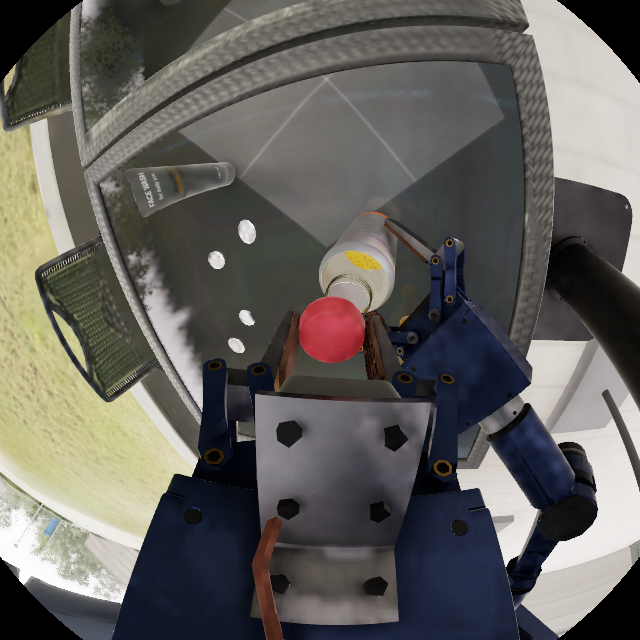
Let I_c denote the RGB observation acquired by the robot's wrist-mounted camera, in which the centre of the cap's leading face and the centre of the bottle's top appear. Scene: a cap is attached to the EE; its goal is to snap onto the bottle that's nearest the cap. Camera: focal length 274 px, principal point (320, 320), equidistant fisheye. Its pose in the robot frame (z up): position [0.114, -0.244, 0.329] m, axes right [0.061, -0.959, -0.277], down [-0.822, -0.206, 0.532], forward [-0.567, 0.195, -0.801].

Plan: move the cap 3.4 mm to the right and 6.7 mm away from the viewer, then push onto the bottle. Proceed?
No. That move goes the wrong way. Tilt the cap's rear end 12° to the left and 5° away from the viewer, pivoting on its leading end. Move the cap 3.4 mm to the right and 6.7 mm toward the viewer. Then push it straight on.
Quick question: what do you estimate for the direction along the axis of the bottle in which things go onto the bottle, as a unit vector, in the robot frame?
[0.00, 0.00, -1.00]
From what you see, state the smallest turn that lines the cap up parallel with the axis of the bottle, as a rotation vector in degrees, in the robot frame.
[-13, -2, 0]
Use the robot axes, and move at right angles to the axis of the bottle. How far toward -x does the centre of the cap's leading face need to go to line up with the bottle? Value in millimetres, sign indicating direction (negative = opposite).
-5.7
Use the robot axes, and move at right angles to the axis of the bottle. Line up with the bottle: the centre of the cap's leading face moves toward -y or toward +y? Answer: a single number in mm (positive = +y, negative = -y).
-4.9
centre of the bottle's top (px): (346, 301)
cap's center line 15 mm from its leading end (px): (331, 336)
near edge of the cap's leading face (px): (342, 296)
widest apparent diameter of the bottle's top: 45 px
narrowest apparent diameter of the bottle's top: 38 px
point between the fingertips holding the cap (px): (331, 329)
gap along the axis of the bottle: 18.1 mm
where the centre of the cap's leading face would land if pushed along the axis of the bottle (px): (338, 307)
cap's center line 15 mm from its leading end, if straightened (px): (325, 336)
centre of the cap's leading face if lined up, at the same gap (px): (340, 315)
